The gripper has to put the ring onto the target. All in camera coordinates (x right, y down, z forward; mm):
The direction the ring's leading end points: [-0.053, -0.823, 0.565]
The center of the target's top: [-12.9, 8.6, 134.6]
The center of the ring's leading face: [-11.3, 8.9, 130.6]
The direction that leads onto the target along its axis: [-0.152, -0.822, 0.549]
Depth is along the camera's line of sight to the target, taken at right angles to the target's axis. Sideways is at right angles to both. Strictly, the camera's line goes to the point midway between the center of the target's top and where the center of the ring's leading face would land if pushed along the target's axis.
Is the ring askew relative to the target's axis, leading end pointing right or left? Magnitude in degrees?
Right, 6°

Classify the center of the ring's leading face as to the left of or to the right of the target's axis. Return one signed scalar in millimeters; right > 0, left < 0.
1.1

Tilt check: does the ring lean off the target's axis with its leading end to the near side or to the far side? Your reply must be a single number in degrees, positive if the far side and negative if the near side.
1

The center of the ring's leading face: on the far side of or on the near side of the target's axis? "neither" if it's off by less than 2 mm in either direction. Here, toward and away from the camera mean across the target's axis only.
Near side
